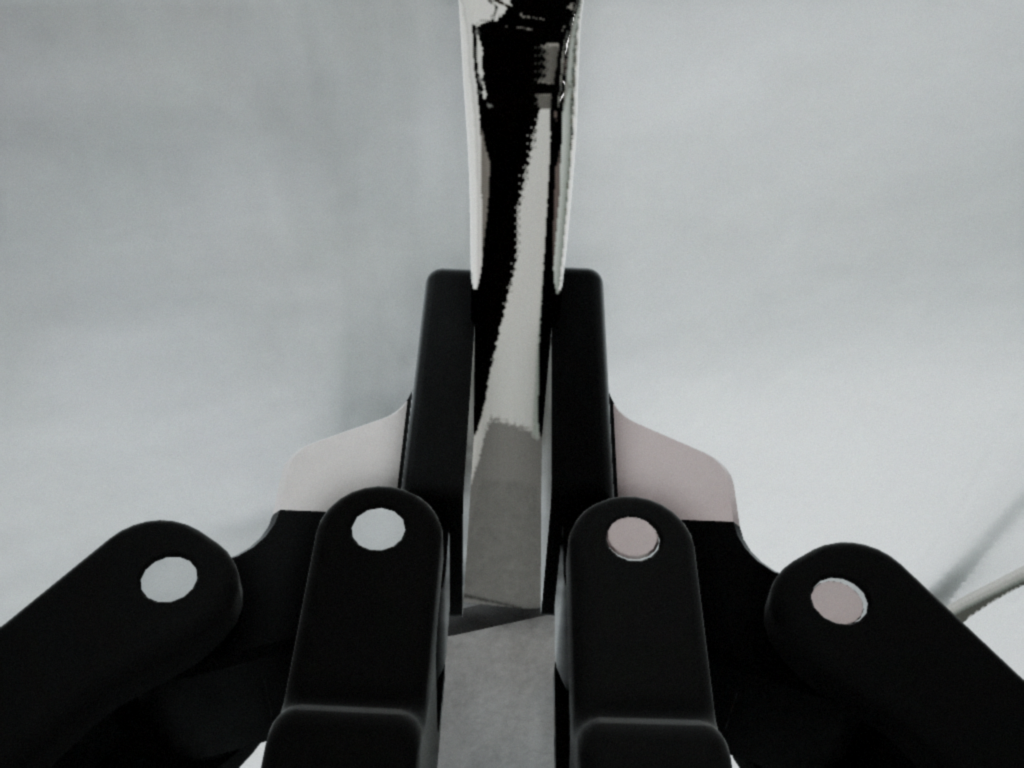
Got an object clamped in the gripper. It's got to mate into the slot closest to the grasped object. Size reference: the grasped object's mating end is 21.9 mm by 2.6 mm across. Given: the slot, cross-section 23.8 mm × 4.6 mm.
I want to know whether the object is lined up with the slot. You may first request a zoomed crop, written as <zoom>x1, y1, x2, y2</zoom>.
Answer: <zoom>240, 290, 670, 720</zoom>
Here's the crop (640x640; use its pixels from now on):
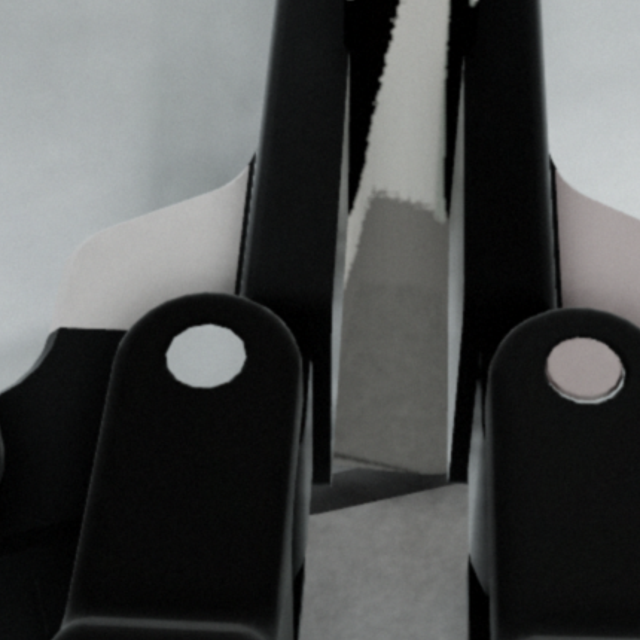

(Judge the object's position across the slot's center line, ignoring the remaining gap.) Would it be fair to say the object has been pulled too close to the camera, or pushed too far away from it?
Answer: pushed

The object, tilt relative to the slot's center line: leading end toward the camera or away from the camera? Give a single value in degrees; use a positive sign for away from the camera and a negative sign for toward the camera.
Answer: 5
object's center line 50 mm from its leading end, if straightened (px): (298, 181)

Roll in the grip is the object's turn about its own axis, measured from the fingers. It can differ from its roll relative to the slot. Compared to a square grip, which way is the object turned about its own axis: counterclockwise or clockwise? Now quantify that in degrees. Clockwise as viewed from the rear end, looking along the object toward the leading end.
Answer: clockwise, 5°
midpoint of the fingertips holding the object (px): (404, 48)
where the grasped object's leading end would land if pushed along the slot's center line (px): (375, 475)
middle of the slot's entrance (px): (395, 478)
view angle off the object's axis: 27°
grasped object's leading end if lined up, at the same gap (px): (392, 466)

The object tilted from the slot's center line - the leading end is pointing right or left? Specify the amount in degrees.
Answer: left, 7°
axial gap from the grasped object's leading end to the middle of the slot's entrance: 2.7 mm
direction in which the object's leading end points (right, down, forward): [-0.03, 0.60, 0.80]
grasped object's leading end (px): (372, 463)
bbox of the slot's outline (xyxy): [289, 441, 500, 515]

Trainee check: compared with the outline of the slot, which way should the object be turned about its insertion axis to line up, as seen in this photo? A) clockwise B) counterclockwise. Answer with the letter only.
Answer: B

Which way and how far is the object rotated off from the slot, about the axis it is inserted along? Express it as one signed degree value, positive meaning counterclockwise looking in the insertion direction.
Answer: -17°
